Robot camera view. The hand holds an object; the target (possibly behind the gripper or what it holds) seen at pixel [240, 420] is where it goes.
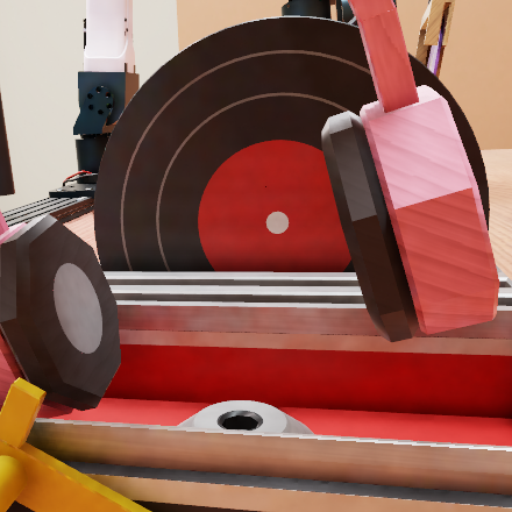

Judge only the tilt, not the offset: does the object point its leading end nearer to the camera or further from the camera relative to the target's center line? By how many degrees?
5 degrees further
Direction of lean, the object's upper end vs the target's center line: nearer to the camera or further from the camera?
Nearer
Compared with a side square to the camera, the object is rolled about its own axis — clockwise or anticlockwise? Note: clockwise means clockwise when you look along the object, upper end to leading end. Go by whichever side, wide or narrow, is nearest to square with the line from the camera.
Clockwise
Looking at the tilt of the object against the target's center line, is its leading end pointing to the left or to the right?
Right
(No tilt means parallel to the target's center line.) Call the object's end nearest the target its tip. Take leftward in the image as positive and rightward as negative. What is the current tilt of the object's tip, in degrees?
-17°
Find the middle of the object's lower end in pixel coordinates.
[237, 357]
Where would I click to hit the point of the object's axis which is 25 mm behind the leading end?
[200, 260]
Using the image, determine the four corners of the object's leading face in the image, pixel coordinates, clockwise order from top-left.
[55, 380], [476, 278], [500, 322], [23, 427]
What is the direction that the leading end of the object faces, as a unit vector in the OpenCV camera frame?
[0.36, 0.88, 0.31]
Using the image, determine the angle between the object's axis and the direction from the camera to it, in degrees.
64
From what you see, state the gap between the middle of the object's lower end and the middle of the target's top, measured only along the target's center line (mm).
16.5
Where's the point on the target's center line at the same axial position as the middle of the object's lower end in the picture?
[237, 356]
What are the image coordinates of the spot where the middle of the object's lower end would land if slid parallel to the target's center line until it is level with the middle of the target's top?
[239, 421]
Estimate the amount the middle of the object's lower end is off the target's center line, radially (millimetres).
0.4
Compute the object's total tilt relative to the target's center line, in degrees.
18
